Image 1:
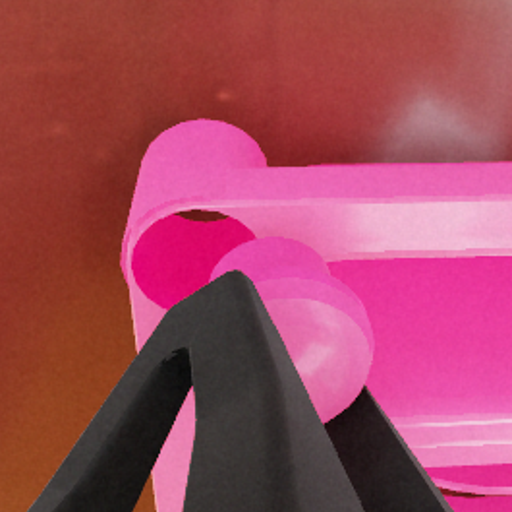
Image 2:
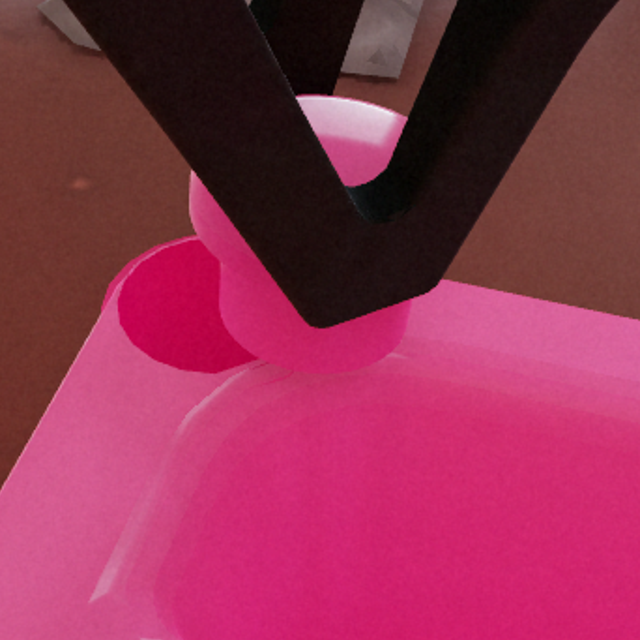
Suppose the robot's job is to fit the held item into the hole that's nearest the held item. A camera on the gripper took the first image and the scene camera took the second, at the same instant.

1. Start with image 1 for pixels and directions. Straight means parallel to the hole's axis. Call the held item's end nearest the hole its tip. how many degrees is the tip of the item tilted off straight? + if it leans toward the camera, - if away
-3°
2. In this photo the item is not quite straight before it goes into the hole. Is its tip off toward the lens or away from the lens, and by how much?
Away from the lens, 3°
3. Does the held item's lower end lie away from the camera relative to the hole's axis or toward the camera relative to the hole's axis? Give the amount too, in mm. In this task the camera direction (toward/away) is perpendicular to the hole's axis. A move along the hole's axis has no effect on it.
away, 2.0 mm
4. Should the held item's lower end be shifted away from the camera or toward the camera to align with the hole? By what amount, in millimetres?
toward, 2.0 mm
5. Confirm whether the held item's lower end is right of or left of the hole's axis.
right
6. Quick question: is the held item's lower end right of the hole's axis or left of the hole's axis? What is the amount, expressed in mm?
right, 12.8 mm
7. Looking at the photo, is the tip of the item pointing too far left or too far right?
It's pointing too far left.
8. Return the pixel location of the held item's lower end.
(270, 289)
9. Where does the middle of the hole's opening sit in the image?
(198, 264)
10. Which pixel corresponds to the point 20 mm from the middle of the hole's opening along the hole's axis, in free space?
(192, 345)
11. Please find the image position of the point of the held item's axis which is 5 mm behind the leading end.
(272, 307)
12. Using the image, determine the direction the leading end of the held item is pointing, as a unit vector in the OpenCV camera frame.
[-0.13, -0.43, 0.89]
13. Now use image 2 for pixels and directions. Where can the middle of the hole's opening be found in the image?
(217, 302)
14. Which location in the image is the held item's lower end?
(314, 307)
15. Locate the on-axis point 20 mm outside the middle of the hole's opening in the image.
(212, 169)
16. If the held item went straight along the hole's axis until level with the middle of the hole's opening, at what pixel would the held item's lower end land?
(313, 336)
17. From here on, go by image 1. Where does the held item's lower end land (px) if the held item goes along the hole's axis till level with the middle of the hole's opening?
(268, 272)
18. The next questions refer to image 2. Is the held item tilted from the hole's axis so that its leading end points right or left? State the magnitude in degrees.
left, 4°
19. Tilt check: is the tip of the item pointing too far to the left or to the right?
left
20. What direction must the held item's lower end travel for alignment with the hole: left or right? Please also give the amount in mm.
left, 11.5 mm
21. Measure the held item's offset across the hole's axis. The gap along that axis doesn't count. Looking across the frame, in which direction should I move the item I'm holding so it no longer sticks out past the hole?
To the left.
